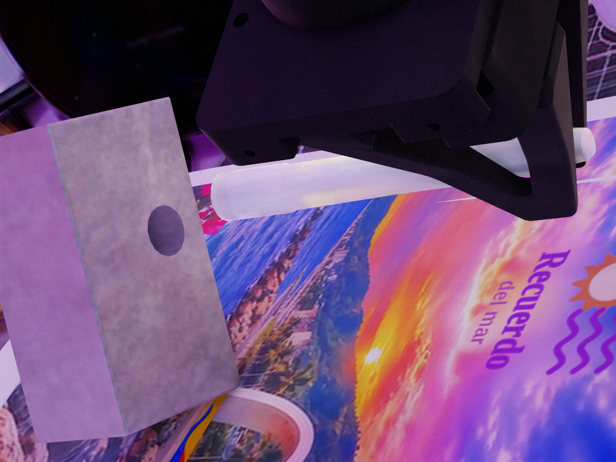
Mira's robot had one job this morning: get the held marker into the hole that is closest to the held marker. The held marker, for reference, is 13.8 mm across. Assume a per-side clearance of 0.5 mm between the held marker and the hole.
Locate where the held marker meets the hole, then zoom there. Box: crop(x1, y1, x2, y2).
crop(70, 50, 360, 340)
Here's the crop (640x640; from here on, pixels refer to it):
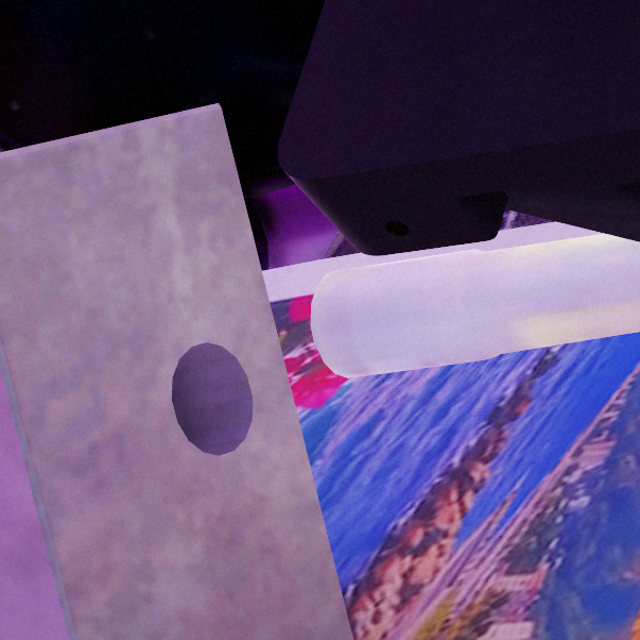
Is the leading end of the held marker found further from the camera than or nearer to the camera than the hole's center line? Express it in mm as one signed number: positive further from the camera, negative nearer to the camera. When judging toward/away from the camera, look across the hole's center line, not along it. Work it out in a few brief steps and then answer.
Leading end at (335, 325), hole at (212, 398)
Gap along the axis ≈ 22.4 mm
Pushed straight in, it lands at (213, 349)
Its miss has a component of 10.2 px further from the camera
Scale that way ≈ 5.41 px/mm
Offset = 10.2 / 5.41 = 1.9 mm
Answer: 1.9
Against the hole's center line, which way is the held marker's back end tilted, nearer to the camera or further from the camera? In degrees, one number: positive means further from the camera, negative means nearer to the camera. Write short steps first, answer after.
If it were straight, the held marker would be seen about 47° from end-on
It's seen about 54° from end-on
Its back end leans 54 - 47 = 7° further from the camera, so its leading end points nearer to the camera
Answer: 7
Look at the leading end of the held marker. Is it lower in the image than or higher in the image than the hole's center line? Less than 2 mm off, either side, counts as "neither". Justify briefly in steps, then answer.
Leading end at (335, 325), hole at (212, 398)
Gap along the axis ≈ 22.4 mm
Pushed straight in, it lands at (213, 349)
Its miss has a component of 48.1 px toward the top of the picture
Scale that way ≈ 7.64 px/mm
Offset = 48.1 / 7.64 = 6.3 mm
Answer: Higher
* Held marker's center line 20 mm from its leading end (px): (464, 305)
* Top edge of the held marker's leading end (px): (327, 271)
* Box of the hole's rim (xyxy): [171, 342, 252, 455]
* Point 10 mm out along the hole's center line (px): (266, 388)
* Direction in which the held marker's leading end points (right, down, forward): [-0.83, 0.11, 0.55]
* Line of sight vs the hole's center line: 45°
